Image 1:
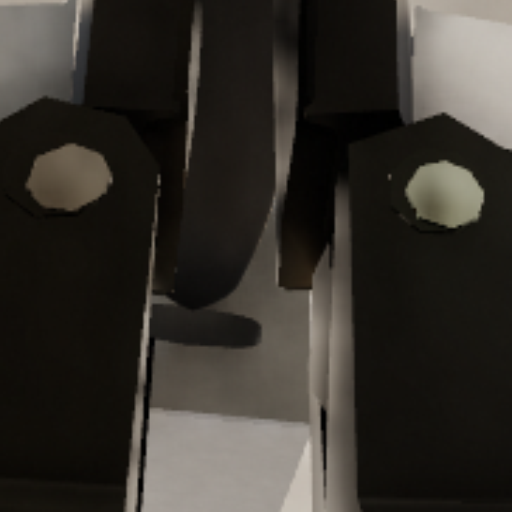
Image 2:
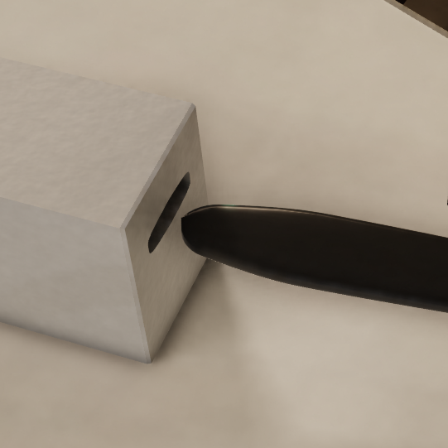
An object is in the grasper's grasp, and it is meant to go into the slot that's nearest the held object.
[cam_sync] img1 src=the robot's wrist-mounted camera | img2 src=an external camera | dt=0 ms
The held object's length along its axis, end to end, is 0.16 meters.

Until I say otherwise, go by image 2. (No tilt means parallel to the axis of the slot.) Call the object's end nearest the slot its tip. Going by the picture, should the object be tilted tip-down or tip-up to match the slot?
tip-up

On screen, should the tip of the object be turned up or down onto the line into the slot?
up

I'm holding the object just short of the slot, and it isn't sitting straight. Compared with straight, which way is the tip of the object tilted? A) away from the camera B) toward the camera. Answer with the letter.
B

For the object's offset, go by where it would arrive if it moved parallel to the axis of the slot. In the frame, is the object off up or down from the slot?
down

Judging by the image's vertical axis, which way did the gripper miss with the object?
Down

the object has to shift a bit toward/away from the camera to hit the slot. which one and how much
toward, 1.4 mm
